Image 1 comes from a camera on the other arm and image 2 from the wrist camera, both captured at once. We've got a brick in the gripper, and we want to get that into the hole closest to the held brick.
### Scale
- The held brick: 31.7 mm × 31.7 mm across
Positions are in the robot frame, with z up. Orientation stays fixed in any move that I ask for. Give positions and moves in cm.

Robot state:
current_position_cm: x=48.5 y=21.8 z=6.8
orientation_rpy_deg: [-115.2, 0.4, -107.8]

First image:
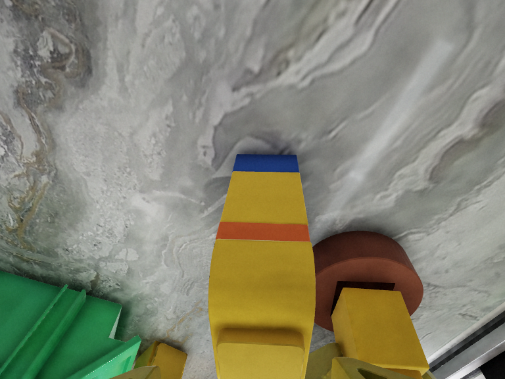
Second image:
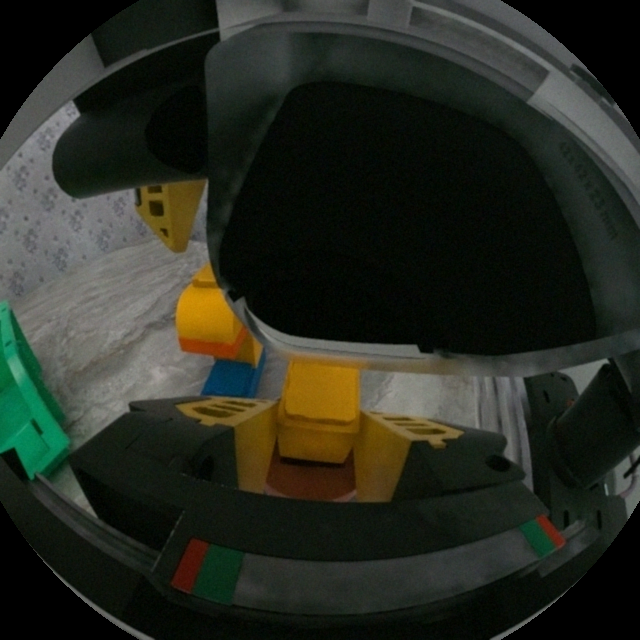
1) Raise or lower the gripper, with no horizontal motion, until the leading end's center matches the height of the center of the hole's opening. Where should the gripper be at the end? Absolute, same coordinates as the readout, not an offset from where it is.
x=48.5 y=21.8 z=6.4

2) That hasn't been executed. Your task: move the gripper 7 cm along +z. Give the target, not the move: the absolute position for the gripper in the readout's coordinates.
x=48.5 y=21.8 z=13.8
